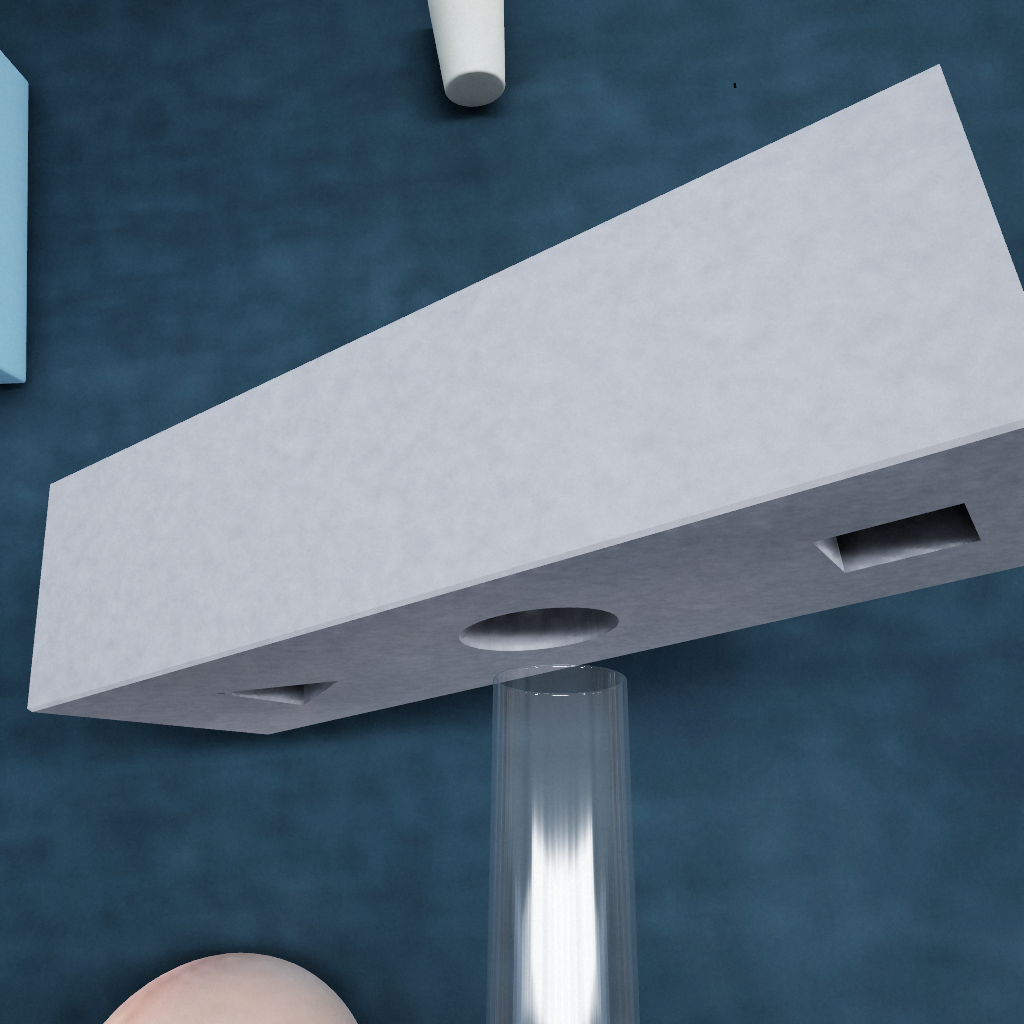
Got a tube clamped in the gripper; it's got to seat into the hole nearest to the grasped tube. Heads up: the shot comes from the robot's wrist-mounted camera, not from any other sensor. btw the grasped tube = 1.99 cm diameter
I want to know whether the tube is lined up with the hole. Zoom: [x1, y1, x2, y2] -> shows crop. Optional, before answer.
[250, 494, 780, 1024]
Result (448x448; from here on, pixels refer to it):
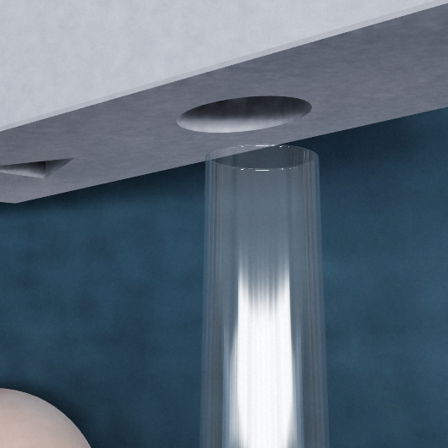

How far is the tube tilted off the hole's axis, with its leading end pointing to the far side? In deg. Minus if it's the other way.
2

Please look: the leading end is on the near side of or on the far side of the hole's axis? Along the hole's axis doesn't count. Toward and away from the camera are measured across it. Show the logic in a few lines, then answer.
Leading end at (261, 156), hole at (244, 115)
Gap along the axis ≈ 7.0 mm
Pushed straight in, it lands at (257, 118)
Its miss has a component of 4.2 px to the far side
Scale that way ≈ 1.38 px/mm
Offset = 4.2 / 1.38 = 3.0 mm
So: Far side

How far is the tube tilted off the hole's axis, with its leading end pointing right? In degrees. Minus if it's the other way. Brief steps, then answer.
Leading end at (261, 156)
30 mm back along its center line: (263, 341)
If it were straight, that would be at (283, 340)
The difference has a component of 19.9 px left
At about 6.19 px/mm, that's 19.9 / 6.19 = 3.2 mm
Its back end leans asin(3.2 / 30) = 6° that way, so its leading end points right
So: 6
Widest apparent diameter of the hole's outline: 135 px
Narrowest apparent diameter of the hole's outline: 34 px
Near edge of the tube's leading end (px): (261, 143)
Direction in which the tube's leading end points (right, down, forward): [0.01, -0.92, 0.40]
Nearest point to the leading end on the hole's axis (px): (248, 154)
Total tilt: 6°
